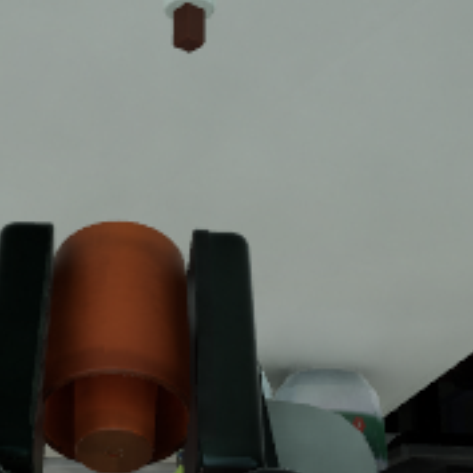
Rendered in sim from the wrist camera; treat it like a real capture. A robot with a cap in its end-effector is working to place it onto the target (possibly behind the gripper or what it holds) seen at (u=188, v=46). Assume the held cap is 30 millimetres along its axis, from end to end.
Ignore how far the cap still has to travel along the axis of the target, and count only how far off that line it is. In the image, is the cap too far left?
Yes
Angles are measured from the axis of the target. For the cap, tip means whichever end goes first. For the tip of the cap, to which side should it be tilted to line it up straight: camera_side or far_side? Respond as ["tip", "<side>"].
["tip", "camera_side"]
